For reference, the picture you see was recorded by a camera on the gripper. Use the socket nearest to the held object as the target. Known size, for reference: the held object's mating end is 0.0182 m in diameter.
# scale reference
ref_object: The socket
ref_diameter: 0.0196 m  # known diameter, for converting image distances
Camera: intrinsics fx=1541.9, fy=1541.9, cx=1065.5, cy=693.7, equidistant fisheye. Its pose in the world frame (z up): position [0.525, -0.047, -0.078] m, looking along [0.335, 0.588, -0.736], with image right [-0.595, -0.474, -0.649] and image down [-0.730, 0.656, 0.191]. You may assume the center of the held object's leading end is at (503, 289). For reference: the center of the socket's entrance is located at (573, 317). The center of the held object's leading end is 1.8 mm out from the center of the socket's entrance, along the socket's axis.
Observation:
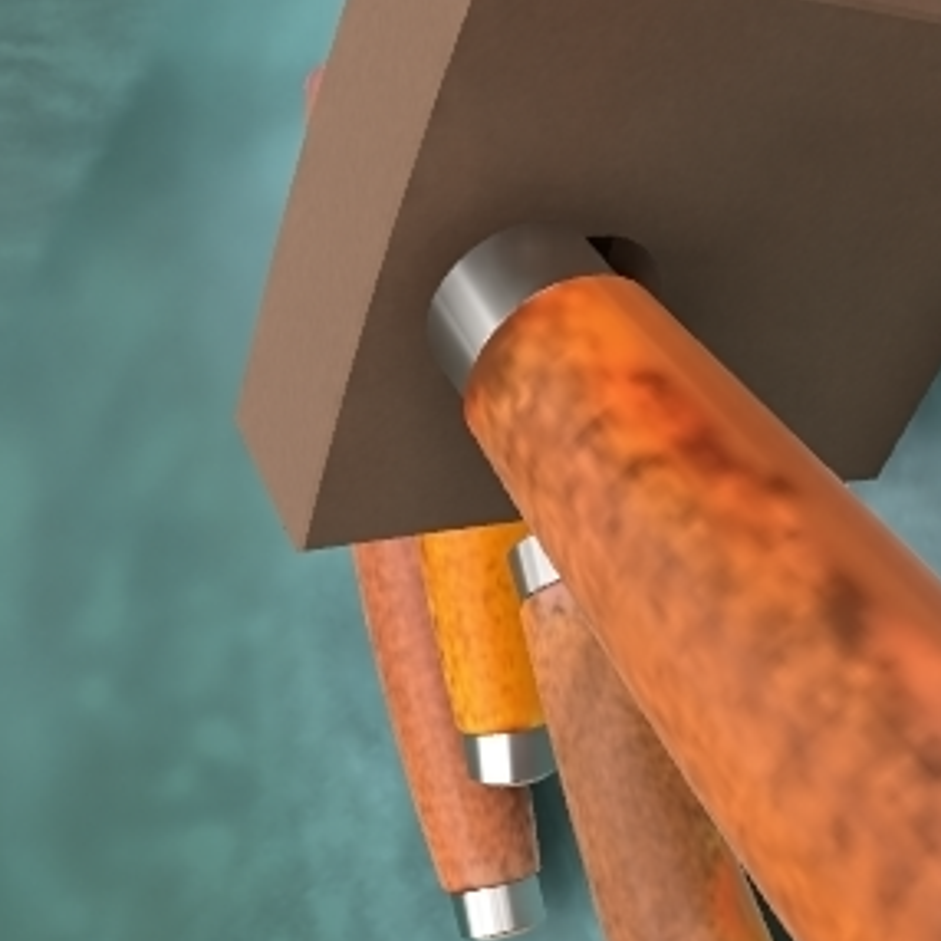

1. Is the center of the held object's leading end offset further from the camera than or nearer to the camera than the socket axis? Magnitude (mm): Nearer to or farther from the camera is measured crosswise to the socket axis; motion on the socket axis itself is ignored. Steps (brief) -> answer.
Leading end at (503, 289), socket at (573, 317)
Gap along the axis ≈ 1.8 mm
Pushed straight in, it lands at (496, 278)
Its miss has a component of 76.7 px nearer to the camera
Scale that way ≈ 7.05 px/mm
Offset = 76.7 / 7.05 = 10.9 mm
=> 10.9 mm nearer
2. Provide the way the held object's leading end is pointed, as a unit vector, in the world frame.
[1.00, 0.00, 0.07]
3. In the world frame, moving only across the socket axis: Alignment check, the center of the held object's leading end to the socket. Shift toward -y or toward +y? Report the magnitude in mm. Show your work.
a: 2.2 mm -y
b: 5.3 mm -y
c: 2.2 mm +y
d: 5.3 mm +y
Move to the right ≈ 3.9 mm, along [0.00, -0.69, -0.73]
Move further from the camera ≈ 10.9 mm, along [0.00, 0.73, -0.69]
y: 3.9 × -0.69 + 10.9 × 0.73 = 5.3 mm
=> d
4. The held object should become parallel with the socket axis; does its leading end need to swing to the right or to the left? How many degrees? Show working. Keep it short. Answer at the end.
Leading end at (503, 289)
50 mm back along its center line: (814, 681)
If it were straight, that would be at (780, 690)
The difference has a component of 32.9 px to the right
At about 13.21 px/mm, that's 32.9 / 13.21 = 2.5 mm
Its rear end leans asin(2.5 / 50) = 3° that way, so its leading end points to the left
=> 3° right
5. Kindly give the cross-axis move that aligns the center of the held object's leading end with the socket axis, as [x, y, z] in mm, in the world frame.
[0.0, 5.2, -10.3]
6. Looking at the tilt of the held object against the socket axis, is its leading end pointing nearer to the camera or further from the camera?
Nearer
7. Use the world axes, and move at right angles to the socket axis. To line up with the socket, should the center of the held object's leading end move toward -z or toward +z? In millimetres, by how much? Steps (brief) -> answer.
Move to the right ≈ 3.9 mm, along [0.00, -0.69, -0.73]
Move further from the camera ≈ 10.9 mm, along [0.00, 0.73, -0.69]
z: 3.9 × -0.73 + 10.9 × -0.69 = -10.4 mm
=> 10.4 mm -z
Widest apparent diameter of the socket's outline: 200 px
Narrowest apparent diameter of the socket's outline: 130 px
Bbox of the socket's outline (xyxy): [482, 235, 661, 395]
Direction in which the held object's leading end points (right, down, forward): [-0.64, -0.72, 0.28]
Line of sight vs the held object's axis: 49°
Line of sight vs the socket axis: 48°
